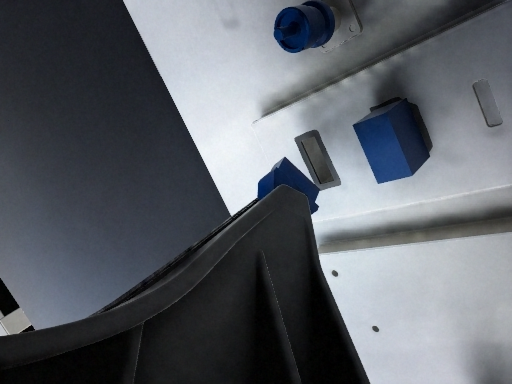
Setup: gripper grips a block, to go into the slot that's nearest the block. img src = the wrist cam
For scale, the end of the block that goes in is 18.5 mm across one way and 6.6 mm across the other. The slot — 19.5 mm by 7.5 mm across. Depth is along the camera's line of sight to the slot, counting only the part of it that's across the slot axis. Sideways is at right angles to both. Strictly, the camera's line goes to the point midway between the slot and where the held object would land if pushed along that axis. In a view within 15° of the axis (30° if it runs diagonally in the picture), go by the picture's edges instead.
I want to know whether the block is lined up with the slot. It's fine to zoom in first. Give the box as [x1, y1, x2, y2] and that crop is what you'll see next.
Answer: [260, 100, 370, 210]
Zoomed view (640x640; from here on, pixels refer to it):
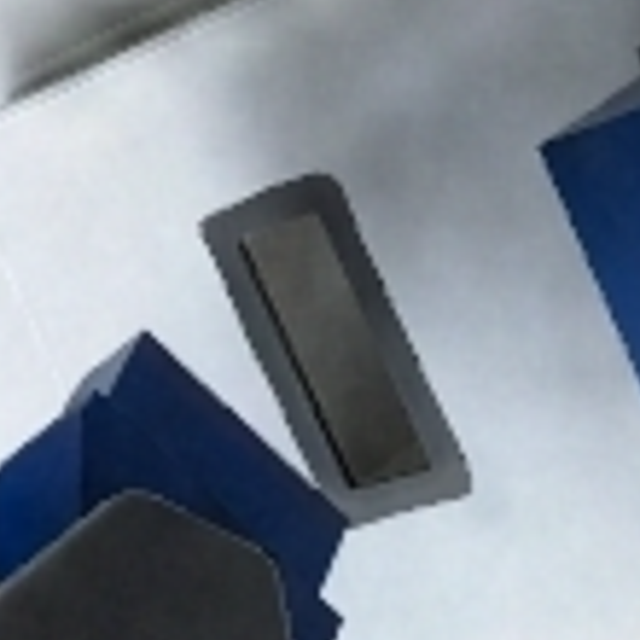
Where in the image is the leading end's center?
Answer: [215, 449]
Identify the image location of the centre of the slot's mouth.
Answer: [333, 354]
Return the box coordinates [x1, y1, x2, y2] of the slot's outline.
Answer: [233, 209, 434, 492]
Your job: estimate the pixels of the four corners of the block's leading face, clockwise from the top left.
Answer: [79, 378], [144, 327], [351, 520], [282, 565]
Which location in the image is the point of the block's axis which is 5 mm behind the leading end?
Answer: [192, 496]
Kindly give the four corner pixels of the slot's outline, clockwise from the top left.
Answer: [233, 240], [316, 209], [434, 469], [349, 492]
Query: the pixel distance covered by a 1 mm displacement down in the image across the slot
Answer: 14.6
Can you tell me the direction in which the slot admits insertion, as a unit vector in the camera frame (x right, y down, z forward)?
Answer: [0.61, -0.42, 0.67]
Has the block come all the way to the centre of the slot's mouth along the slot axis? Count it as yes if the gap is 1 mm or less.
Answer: no
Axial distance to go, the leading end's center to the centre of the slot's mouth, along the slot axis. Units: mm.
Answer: 14.8 mm
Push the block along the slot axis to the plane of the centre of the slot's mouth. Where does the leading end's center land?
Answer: [332, 364]
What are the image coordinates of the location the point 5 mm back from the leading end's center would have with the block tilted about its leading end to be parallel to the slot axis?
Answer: [172, 480]
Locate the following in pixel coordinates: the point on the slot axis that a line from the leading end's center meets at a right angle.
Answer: [215, 439]
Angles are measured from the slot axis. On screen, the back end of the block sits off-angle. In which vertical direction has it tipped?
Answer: Down
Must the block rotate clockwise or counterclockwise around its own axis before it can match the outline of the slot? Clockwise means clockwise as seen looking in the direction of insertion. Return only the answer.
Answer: clockwise
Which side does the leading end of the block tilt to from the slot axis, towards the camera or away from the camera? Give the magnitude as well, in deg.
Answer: 5 degrees away
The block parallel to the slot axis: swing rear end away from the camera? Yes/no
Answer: yes
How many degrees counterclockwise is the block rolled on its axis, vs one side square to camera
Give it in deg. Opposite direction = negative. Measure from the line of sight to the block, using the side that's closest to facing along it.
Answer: -22
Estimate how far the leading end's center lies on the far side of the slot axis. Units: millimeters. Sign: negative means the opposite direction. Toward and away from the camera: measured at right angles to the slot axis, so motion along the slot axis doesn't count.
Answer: +0.6
